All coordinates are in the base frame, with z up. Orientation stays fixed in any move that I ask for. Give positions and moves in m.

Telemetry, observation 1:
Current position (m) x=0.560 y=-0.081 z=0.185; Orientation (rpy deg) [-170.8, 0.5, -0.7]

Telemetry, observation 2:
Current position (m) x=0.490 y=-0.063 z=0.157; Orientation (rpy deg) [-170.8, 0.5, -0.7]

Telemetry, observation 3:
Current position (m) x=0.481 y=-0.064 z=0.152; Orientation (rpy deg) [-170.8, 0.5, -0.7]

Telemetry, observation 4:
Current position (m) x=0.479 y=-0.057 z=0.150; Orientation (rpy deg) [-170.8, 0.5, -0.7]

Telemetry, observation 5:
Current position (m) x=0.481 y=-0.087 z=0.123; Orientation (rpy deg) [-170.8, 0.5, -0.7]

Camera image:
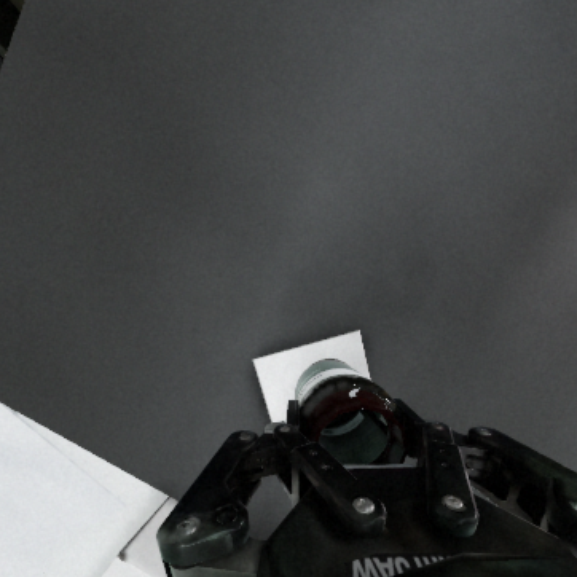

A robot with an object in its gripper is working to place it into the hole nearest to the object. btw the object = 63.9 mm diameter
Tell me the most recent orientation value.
[-170.8, 0.5, -0.7]
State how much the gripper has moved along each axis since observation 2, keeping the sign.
x=-0.009 y=-0.024 z=-0.034
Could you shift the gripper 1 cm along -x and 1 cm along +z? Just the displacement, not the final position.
x=-0.010 y=0.000 z=0.010
